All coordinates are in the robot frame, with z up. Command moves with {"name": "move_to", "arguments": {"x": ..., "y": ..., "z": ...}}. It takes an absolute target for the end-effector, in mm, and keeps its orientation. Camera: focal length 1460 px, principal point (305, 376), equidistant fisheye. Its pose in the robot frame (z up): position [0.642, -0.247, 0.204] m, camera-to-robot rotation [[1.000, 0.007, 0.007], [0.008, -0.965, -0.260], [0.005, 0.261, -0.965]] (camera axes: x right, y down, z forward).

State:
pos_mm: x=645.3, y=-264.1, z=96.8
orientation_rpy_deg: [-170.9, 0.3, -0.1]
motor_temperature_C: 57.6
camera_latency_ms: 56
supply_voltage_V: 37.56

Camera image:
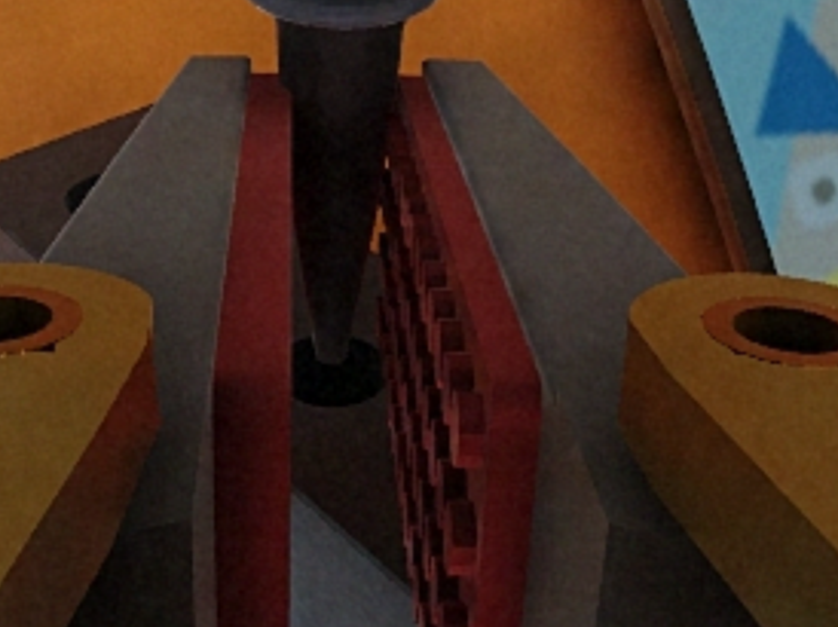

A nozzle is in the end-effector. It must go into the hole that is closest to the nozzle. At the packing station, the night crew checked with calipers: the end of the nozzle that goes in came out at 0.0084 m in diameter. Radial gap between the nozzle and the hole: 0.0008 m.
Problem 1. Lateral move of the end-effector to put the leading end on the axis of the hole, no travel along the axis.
{"name": "move_to", "arguments": {"x": 645.5, "y": -261.8, "z": 91.8}}
